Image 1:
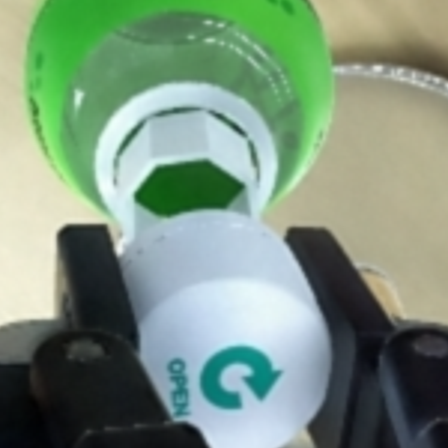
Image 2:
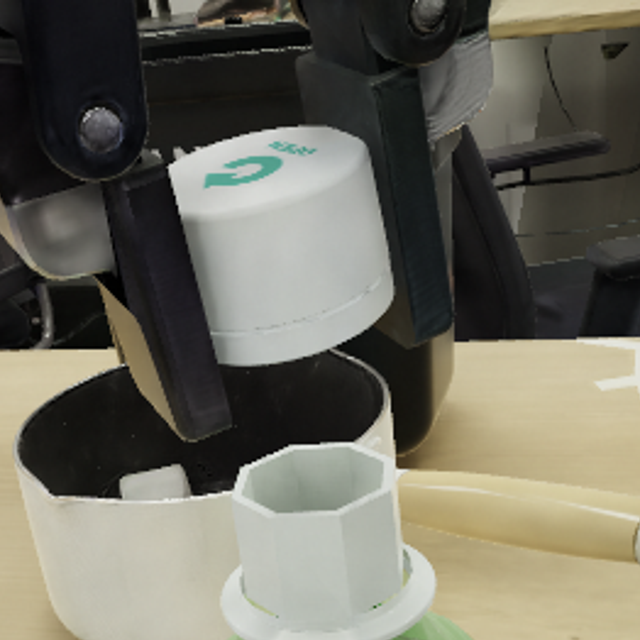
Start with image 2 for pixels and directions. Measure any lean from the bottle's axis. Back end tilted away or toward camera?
toward

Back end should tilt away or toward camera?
away

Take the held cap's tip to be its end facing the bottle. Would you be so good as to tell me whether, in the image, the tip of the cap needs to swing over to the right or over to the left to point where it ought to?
It needs to swing 5° over to the left.

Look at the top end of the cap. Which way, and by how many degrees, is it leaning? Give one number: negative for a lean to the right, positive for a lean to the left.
+5°

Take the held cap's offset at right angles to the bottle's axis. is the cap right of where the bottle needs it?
no

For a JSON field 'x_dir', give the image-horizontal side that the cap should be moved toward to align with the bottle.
right
